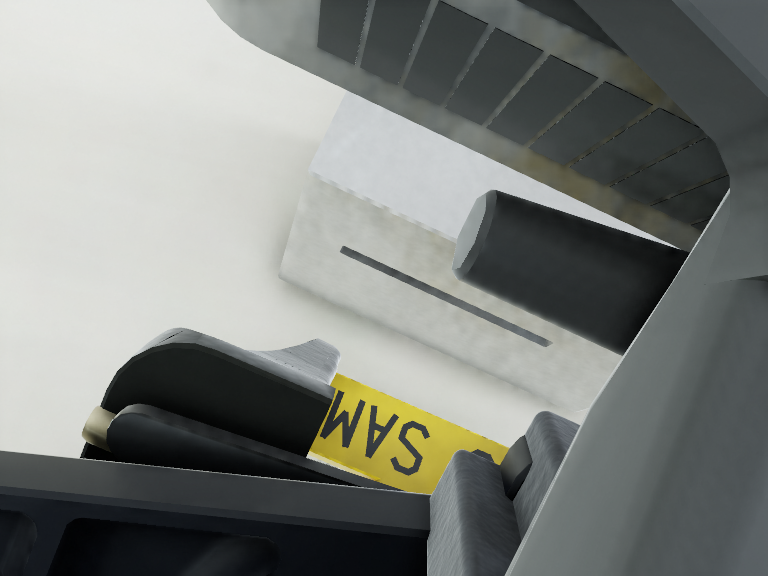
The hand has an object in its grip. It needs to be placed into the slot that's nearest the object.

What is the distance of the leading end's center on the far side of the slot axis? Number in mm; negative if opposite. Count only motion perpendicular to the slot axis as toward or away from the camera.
-1
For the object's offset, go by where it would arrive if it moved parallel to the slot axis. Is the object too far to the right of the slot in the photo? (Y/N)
Y
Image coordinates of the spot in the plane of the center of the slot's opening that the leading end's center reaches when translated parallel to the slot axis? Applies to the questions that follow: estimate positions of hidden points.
[478, 308]
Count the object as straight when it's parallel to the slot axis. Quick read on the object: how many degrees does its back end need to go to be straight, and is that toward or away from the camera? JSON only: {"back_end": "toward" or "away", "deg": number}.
{"back_end": "away", "deg": 7}
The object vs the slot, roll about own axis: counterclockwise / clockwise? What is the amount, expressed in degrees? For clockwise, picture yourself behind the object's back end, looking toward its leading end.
Counterclockwise, 1°
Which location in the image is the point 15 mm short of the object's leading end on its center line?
[414, 487]
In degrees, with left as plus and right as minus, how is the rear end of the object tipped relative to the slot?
-2°
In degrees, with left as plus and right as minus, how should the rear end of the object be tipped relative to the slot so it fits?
+2°
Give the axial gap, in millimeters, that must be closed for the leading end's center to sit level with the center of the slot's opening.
26 mm
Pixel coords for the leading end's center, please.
[437, 419]
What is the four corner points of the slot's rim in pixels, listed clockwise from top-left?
[342, 245], [554, 342], [545, 347], [339, 252]
